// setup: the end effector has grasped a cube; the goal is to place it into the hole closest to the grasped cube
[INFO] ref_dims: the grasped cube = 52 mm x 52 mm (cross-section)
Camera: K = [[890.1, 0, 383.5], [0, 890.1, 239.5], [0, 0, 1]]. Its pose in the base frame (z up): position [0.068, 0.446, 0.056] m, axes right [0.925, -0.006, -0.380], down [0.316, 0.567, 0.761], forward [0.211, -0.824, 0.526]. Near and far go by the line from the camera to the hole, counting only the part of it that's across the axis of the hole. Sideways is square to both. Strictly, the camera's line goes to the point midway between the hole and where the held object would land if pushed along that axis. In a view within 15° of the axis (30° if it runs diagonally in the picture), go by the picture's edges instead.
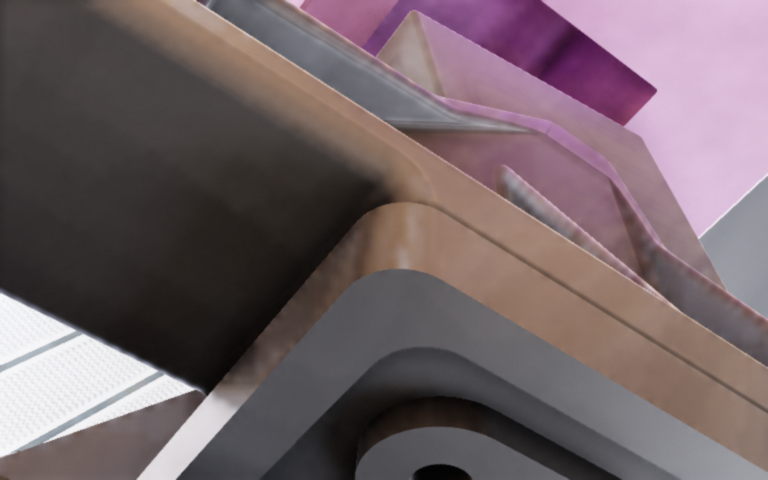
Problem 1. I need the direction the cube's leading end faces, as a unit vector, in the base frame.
[-0.21, -0.97, -0.12]
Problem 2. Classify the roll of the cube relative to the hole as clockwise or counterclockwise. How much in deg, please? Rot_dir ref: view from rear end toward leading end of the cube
counterclockwise, 5 degrees
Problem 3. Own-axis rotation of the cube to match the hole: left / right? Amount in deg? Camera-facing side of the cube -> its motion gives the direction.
right, 5 degrees
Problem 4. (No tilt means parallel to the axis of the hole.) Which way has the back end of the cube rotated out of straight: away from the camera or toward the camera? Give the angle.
Away from the camera, 3°
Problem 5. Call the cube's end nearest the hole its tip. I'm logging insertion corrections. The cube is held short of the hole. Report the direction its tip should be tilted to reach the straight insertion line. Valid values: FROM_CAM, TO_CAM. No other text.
FROM_CAM
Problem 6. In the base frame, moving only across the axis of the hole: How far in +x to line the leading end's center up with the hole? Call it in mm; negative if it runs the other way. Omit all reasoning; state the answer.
3
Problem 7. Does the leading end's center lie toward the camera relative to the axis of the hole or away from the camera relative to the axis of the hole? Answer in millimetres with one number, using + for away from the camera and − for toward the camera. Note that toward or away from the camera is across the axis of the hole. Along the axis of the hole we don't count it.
3
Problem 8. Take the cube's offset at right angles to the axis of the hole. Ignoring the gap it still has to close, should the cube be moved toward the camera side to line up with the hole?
Yes
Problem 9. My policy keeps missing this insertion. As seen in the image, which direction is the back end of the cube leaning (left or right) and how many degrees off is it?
Left, 6 degrees
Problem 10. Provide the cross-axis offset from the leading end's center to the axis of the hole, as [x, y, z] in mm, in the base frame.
[2.6, -0.7, -7.3]
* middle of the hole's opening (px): [463, 134]
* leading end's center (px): [442, 182]
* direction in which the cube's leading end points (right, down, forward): [-0.15, -0.71, 0.69]
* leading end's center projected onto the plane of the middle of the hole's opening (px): [433, 164]
